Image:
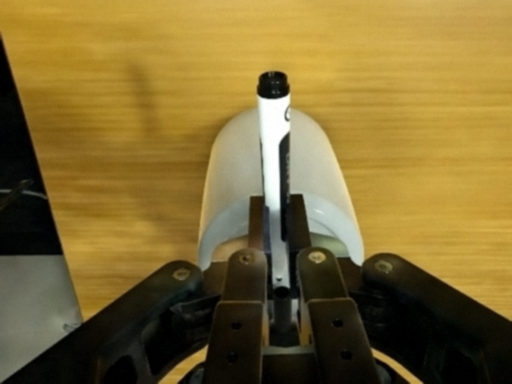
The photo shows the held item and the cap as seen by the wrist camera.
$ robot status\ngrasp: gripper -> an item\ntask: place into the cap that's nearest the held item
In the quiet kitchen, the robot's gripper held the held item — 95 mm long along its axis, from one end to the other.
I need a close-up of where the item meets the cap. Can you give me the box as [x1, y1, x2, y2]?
[180, 180, 340, 340]
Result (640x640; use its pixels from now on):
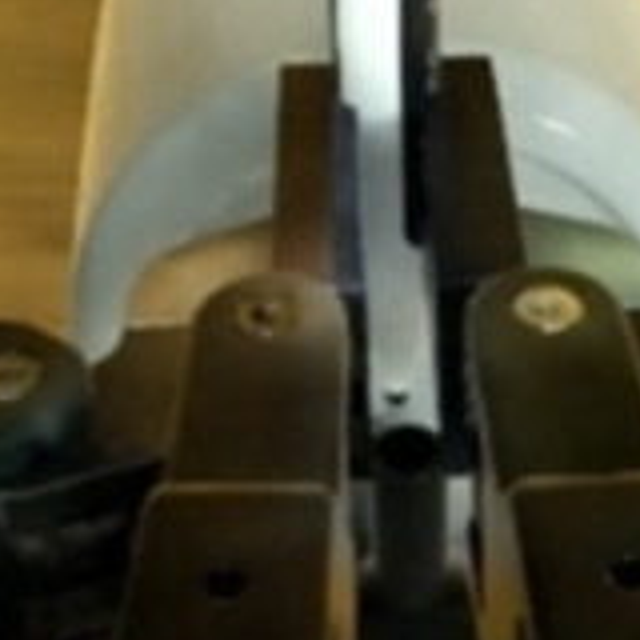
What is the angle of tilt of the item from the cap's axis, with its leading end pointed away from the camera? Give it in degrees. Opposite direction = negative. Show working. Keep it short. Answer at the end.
Leading end at [396, 406]
50 mm back along its center line: [385, 51]
If it were straight, that would be at [379, 9]
The difference has a component of 36.9 px nearer to the camera
At about 4.92 px/mm, that's 36.9 / 4.92 = 7.5 mm
Its back end leans asin(7.5 / 50) = 9° that way, so its leading end points further from the camera
Final answer: 9
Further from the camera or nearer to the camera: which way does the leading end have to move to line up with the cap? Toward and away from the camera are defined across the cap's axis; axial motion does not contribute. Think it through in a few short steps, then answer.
Leading end at [396, 406], cap at [406, 450]
Gap along the axis ≈ 13.9 mm
Pushed straight in, it lands at [400, 498]
Its miss has a component of 48.2 px nearer to the camera
Scale that way ≈ 5.98 px/mm
Offset = 48.2 / 5.98 = 8.1 mm
Final answer: Further
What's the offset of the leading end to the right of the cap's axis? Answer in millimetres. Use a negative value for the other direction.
-1.0
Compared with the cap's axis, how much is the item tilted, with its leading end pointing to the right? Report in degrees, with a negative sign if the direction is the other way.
-1
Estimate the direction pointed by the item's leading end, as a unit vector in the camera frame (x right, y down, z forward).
[0.05, 0.80, 0.60]
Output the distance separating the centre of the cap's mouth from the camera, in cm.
20.5 cm
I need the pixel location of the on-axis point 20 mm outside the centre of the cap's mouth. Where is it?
[401, 317]
